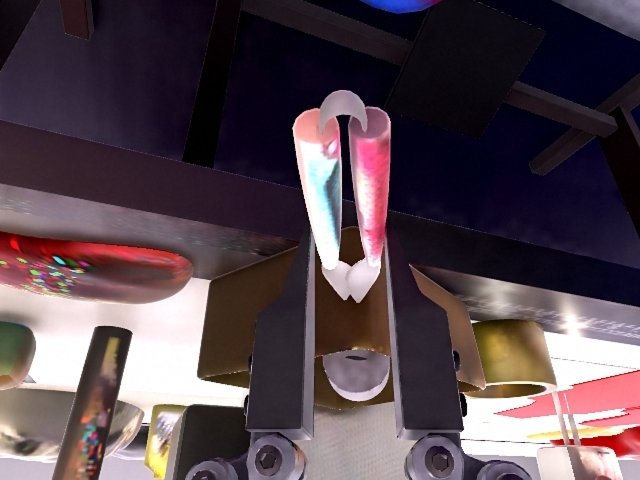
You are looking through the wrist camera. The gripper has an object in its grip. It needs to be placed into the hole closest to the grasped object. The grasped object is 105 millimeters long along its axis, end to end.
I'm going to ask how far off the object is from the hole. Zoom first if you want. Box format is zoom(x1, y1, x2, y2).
zoom(270, 220, 440, 390)
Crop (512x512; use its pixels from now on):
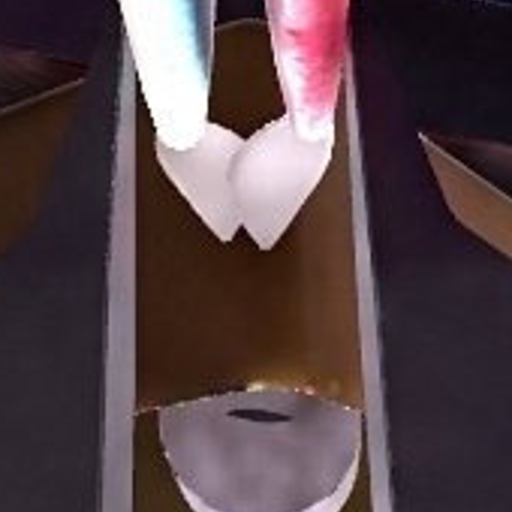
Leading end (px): [246, 245]
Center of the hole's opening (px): [259, 415]
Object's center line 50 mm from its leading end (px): [231, 57]
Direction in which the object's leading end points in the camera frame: [0.09, 0.51, 0.85]
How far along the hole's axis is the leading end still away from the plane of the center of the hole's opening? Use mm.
Hard to tell when looking along the axis: roughly 68 to 96 mm. A look from the side would help.
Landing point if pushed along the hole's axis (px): [271, 417]
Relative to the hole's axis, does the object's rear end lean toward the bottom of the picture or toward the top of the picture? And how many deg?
Up, 1°
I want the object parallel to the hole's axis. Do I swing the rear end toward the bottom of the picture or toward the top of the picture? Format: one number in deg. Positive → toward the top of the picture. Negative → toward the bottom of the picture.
-1
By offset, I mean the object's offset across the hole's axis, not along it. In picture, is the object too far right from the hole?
Yes
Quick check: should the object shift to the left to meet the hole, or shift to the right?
It should shift to the left.
